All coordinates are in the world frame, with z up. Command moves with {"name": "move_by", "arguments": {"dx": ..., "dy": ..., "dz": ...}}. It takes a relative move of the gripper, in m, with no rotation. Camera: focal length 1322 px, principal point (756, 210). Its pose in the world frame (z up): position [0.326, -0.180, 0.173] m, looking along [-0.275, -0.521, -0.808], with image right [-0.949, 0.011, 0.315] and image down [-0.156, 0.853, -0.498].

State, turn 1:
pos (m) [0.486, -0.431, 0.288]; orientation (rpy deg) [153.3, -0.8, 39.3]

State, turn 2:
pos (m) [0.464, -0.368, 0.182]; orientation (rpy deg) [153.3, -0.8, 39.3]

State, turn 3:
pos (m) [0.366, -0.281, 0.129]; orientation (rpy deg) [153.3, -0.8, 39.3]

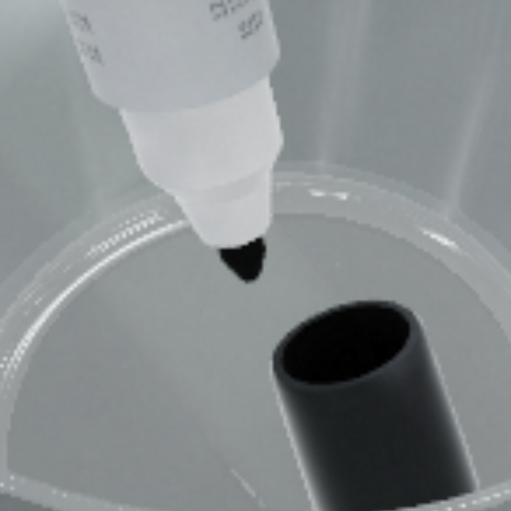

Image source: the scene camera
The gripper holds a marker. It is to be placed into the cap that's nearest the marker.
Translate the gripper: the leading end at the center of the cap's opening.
{"name": "move_by", "arguments": {"dx": -0.010, "dy": 0.002, "dz": -0.009}}

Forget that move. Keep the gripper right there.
{"name": "move_by", "arguments": {"dx": 0.000, "dy": 0.000, "dz": 0.000}}
